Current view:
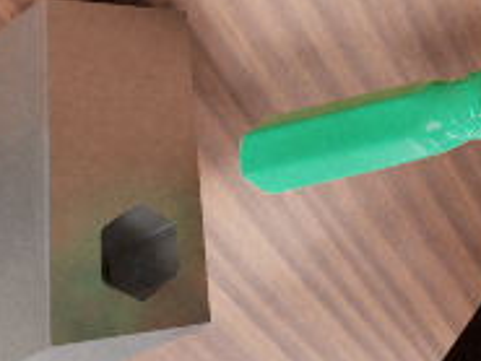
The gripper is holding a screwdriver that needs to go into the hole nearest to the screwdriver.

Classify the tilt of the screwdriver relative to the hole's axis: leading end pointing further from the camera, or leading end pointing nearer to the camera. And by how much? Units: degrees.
1 degree further

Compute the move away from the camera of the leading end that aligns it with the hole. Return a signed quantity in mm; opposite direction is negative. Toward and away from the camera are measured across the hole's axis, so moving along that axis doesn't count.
-15

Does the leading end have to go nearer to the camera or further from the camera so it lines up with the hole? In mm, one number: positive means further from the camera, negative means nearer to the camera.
-15

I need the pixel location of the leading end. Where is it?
(258, 157)

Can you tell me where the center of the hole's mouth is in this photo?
(140, 251)

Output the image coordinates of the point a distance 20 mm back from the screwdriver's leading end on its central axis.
(344, 137)

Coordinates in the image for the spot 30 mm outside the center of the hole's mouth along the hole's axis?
(260, 192)

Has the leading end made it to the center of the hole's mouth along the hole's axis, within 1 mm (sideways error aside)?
no

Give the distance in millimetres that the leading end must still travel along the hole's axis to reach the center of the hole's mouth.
14 mm

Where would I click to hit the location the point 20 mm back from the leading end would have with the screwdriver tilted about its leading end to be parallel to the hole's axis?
(339, 115)

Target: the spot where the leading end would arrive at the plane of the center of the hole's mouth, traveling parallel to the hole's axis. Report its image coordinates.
(206, 184)
